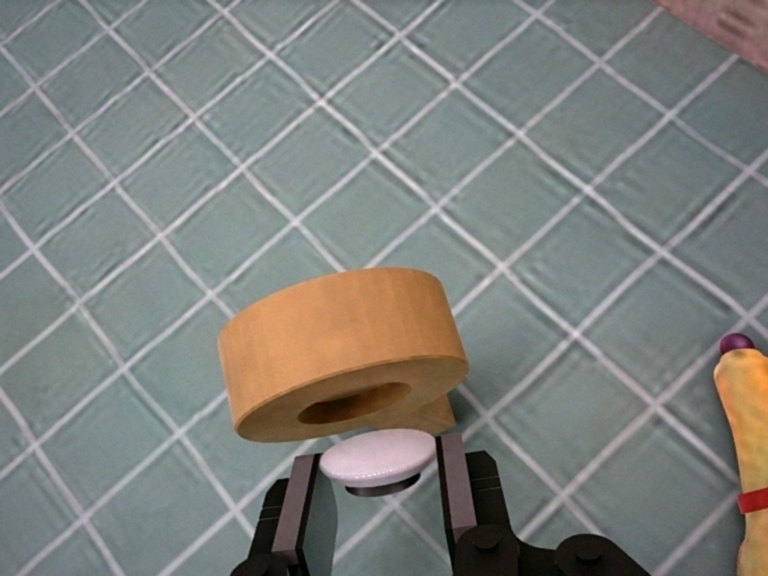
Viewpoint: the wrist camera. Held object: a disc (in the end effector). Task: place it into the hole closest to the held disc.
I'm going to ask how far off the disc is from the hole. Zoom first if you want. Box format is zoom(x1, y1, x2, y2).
zoom(290, 280, 540, 530)
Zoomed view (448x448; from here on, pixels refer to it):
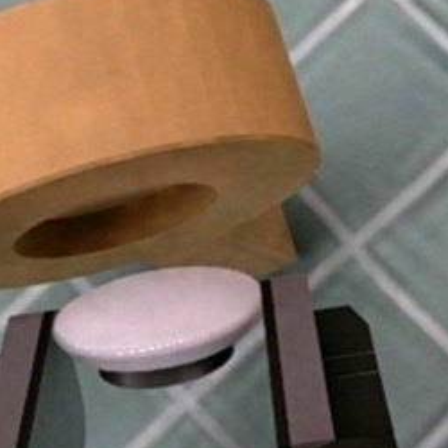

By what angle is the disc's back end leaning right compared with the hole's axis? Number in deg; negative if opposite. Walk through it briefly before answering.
Leading end at (153, 285)
10 mm back along its center line: (165, 353)
If it were straight, that would be at (173, 356)
The difference has a component of 6.0 px left
At about 7.3 px/mm, that's 6.0 / 7.3 = 0.8 mm
Its back end leans asin(0.8 / 10) = 5° that way, so its leading end points right
Final answer: -5

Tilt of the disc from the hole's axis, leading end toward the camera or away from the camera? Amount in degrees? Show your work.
If it were straight, the disc would be seen about 79° from end-on
It's seen about 109° from end-on
Its back end leans 109 - 79 = 30° away from the camera, so its leading end points toward the camera
Final answer: Toward, 30 degrees

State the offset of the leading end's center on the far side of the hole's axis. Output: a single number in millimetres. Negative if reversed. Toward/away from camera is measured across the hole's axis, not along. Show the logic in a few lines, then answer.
Leading end at (153, 285), hole at (116, 222)
Gap along the axis ≈ 12.5 mm
Pushed straight in, it lands at (130, 199)
Its miss has a component of 18.2 px toward the camera
Scale that way ≈ 1.69 px/mm
Offset = 18.2 / 1.69 = 10.8 mm
Final answer: -10.8

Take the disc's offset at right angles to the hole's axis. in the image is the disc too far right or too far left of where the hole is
too far right

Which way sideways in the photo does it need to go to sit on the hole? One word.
left

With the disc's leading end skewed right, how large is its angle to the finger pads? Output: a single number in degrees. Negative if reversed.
0
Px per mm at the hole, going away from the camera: 1.6
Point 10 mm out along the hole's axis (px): (134, 287)
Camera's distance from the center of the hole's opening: 19.6 cm
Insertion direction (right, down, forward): [-0.27, -0.89, 0.37]
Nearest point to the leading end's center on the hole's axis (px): (138, 303)
